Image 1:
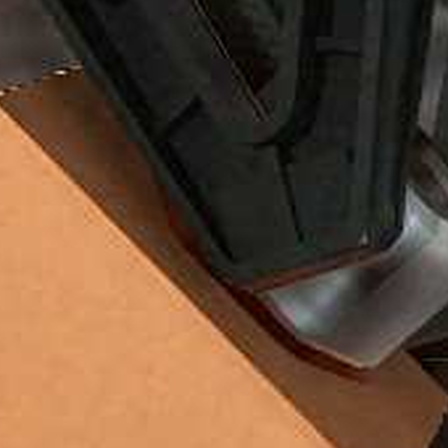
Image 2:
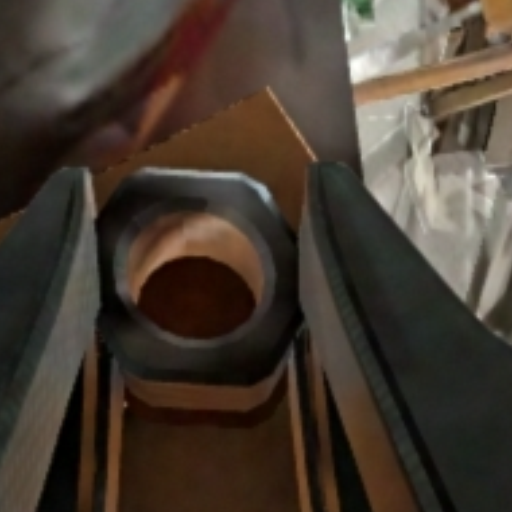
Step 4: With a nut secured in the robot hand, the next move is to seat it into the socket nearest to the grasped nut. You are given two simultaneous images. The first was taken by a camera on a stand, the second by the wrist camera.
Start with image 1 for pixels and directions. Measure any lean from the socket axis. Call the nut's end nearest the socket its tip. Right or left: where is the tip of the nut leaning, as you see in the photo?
left
